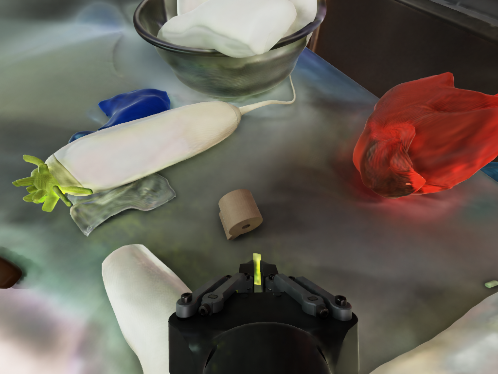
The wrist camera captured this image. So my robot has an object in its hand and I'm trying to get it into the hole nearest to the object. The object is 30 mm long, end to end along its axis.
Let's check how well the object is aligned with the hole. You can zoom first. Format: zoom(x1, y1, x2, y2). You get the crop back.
zoom(210, 210, 310, 310)
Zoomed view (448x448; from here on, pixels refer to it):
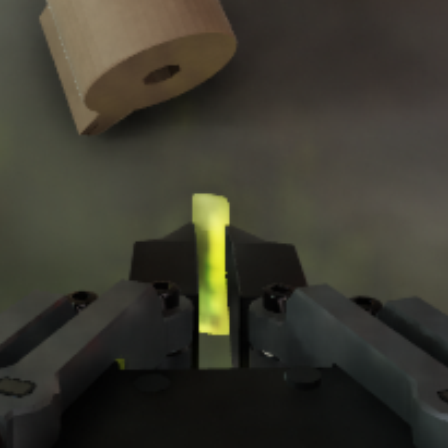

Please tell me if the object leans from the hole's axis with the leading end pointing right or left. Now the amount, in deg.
22° right

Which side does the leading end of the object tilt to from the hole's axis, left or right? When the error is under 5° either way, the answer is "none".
right

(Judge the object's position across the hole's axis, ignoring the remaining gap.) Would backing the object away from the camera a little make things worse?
No

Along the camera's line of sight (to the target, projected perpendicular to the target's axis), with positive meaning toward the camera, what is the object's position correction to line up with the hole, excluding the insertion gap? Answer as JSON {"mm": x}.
{"mm": -3.0}

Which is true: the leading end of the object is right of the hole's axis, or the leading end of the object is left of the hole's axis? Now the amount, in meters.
0.0000 m

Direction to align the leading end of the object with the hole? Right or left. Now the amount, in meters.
0.0000 m

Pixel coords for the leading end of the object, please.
(209, 193)

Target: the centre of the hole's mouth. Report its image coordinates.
(161, 74)

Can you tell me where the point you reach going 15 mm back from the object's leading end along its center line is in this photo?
(210, 262)

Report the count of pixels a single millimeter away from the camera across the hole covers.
1.3

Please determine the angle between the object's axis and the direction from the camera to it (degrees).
78

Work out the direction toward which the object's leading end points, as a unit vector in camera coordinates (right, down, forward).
[0.01, -0.87, 0.49]

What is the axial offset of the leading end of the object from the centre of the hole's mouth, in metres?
0.0322

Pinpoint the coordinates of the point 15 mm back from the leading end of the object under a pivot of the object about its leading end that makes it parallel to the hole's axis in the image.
(234, 256)

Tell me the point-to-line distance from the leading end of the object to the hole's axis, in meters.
0.0030
